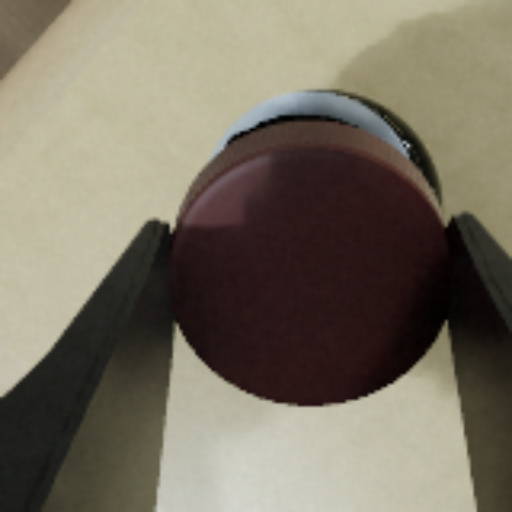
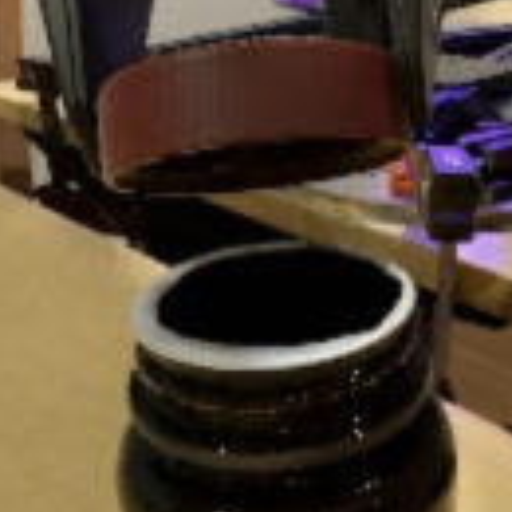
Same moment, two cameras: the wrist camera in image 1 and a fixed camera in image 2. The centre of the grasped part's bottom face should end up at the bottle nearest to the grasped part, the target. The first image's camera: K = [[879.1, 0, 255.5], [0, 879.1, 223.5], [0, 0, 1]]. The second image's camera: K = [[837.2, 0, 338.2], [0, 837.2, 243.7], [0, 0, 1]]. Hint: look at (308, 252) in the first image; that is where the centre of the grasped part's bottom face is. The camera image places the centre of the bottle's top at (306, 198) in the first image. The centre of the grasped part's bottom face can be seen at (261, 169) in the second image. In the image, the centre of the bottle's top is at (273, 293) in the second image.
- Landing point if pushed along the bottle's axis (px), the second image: (269, 264)
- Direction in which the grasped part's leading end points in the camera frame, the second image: [0.12, 0.99, -0.06]
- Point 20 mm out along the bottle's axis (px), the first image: (291, 186)
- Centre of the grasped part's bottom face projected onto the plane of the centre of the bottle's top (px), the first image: (317, 254)
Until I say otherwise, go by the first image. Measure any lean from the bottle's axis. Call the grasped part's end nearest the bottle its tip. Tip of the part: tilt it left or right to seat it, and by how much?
Right by 6°
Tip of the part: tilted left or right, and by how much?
Left by 6°
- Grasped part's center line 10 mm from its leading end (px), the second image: (253, 95)
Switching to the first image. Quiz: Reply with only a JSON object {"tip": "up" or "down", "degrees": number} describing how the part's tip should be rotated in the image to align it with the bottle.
{"tip": "down", "degrees": 25}
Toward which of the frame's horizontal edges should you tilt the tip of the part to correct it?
Toward the bottom edge
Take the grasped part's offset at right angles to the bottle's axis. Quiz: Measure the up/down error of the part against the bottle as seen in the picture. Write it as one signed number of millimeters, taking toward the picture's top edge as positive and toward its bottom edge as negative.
-9.3 mm
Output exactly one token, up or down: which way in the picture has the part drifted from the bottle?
down
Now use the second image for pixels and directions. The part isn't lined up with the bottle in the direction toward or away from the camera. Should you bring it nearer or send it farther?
Nearer
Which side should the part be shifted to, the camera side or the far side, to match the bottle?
The camera side, 9.5 mm.
